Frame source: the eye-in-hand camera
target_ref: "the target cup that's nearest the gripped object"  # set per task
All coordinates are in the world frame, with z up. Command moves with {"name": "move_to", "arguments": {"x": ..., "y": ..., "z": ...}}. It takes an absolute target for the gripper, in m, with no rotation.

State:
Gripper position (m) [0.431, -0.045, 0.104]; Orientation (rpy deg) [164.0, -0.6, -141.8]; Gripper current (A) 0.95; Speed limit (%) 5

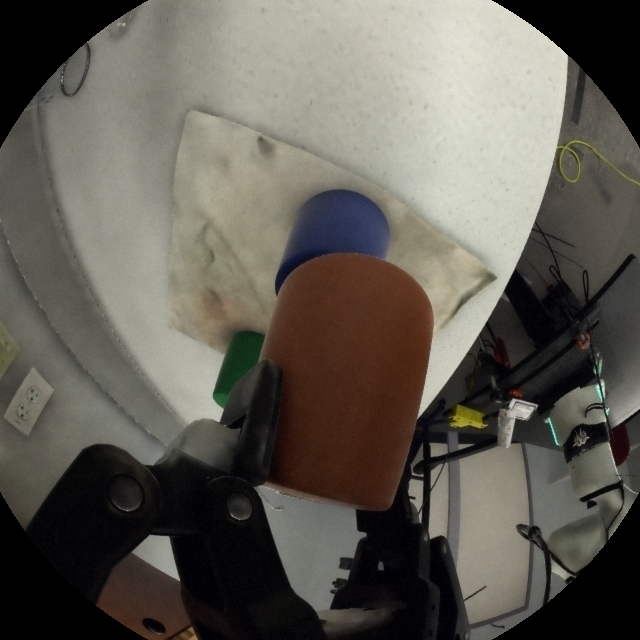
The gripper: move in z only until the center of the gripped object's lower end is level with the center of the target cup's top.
{"name": "move_to", "arguments": {"x": 0.431, "y": -0.045, "z": 0.093}}
